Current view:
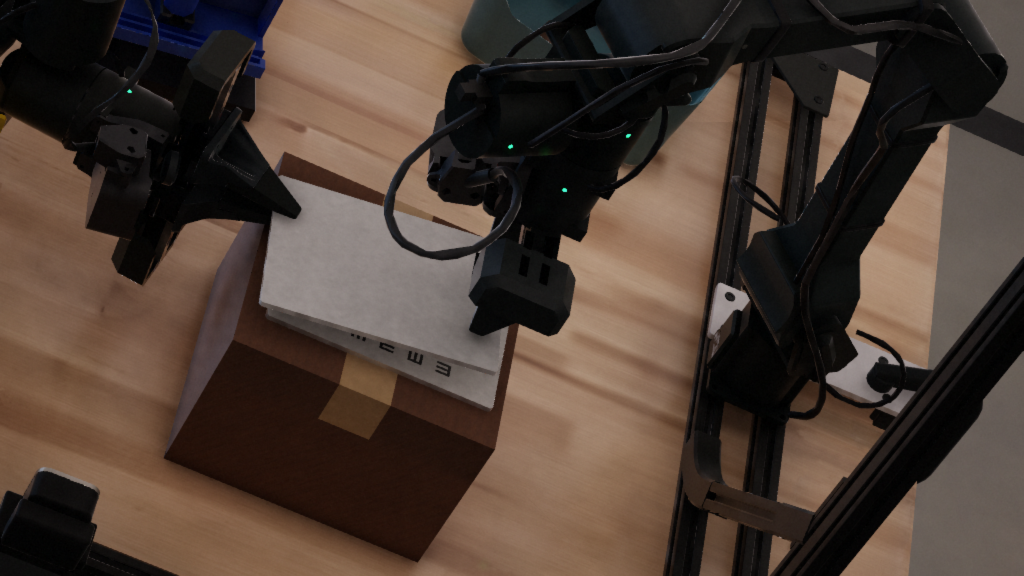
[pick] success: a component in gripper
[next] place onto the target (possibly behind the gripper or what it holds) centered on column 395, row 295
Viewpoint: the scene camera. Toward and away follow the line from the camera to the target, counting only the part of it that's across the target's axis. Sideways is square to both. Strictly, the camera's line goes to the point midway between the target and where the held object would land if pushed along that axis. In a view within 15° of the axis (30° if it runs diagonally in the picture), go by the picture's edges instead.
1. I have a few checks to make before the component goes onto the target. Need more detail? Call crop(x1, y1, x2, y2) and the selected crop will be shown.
crop(30, 0, 580, 550)
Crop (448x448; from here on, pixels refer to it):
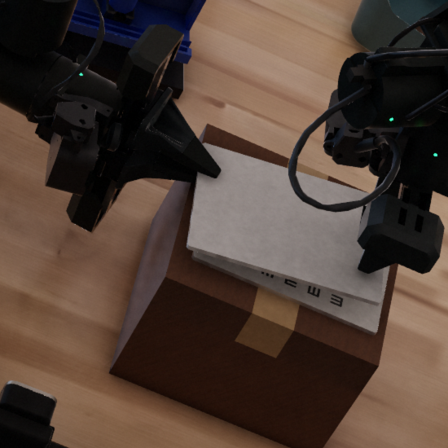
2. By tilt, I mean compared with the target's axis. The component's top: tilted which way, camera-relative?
Away from the camera.
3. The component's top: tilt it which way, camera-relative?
Toward the camera.
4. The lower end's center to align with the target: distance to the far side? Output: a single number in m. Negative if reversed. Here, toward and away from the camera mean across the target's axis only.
0.0122
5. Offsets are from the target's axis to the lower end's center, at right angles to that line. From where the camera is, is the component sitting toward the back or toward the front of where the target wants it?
front
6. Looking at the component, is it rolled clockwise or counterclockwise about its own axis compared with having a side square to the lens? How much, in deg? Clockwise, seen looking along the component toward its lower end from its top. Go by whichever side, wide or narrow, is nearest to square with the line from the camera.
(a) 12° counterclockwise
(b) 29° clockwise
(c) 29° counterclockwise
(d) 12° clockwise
a
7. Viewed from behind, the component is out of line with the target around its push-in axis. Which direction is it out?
Counterclockwise
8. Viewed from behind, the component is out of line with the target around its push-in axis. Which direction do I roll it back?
Clockwise
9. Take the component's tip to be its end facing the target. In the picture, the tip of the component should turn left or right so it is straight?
left
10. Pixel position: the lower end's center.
(289, 225)
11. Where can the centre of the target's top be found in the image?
(297, 241)
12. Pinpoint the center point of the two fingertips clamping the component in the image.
(218, 177)
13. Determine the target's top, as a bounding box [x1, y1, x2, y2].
[192, 150, 398, 334]
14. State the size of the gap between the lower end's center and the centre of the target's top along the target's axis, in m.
0.0208 m
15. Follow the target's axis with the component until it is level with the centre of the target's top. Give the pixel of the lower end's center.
(279, 241)
